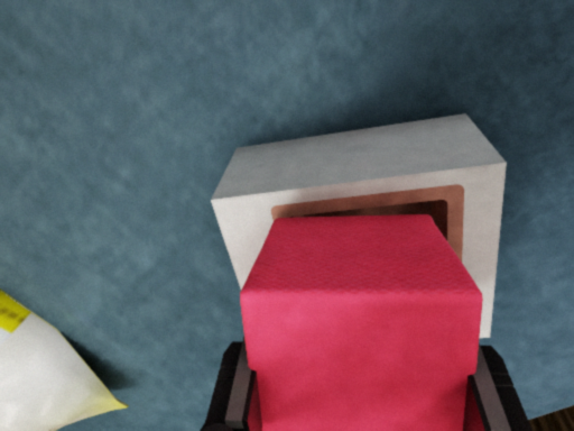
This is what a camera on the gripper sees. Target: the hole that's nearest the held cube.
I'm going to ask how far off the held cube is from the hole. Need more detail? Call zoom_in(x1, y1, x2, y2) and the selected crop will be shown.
zoom_in(150, 81, 500, 431)
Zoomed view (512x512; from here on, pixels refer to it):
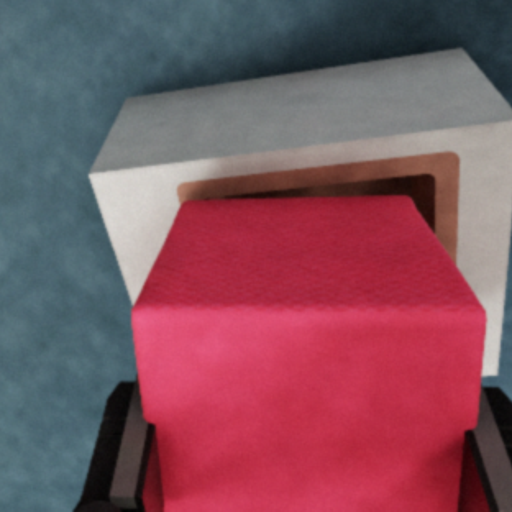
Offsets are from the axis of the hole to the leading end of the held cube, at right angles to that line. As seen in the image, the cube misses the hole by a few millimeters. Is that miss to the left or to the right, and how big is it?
To the left, 9.9 mm
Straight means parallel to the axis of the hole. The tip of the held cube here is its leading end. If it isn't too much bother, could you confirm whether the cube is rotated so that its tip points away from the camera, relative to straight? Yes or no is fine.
Yes
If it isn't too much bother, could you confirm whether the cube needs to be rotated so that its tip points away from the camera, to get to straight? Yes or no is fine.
No
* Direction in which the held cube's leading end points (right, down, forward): [0.12, -0.32, 0.94]
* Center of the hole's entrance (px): [323, 276]
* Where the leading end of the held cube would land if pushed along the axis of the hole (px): [293, 278]
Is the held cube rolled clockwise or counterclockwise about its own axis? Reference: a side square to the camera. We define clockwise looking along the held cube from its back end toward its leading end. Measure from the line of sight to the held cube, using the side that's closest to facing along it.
Clockwise
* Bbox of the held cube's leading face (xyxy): [181, 193, 410, 388]
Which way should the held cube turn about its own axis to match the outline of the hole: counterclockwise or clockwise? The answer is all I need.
Counterclockwise
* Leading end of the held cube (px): [294, 297]
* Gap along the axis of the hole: 9.4 mm
